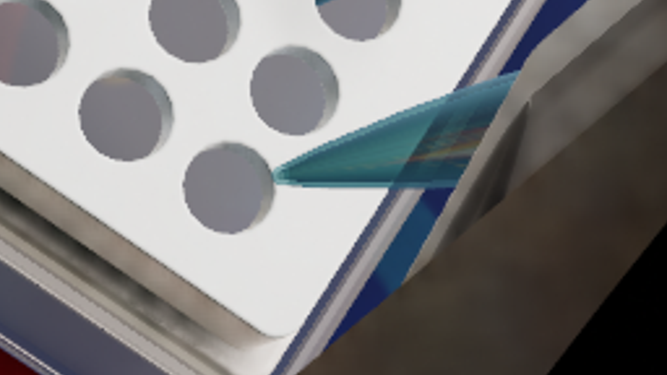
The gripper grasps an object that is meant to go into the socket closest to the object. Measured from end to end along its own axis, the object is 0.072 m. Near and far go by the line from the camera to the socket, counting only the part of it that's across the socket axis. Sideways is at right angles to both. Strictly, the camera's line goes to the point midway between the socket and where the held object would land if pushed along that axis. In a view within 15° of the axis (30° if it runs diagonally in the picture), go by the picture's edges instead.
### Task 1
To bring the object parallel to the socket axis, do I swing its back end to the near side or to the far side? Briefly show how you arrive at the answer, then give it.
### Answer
If it were straight, the object would be seen about 19° from end-on
It's seen about 21° from end-on
Its back end leans 21 - 19 = 2° to the far side, so its leading end points to the near side
=> Near side
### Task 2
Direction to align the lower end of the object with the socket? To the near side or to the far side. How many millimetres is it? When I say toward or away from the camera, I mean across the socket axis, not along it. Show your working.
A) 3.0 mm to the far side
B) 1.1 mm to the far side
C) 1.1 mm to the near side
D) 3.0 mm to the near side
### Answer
Leading end at (280, 175), socket at (229, 187)
Gap along the axis ≈ 22.5 mm
Pushed straight in, it lands at (204, 214)
Its miss has a component of 34.7 px to the near side
Scale that way ≈ 11.47 px/mm
Offset = 34.7 / 11.47 = 3.0 mm
=> A
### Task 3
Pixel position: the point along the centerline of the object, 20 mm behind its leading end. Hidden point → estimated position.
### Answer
(384, 155)
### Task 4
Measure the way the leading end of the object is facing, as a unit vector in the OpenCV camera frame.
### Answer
[-0.48, 0.09, 0.87]
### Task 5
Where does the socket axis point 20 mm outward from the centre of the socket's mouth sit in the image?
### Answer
(298, 151)
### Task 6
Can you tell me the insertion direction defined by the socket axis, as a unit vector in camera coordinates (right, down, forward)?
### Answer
[-0.42, 0.16, 0.90]
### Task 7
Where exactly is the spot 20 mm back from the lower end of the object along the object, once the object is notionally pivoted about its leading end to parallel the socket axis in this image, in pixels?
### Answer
(364, 133)
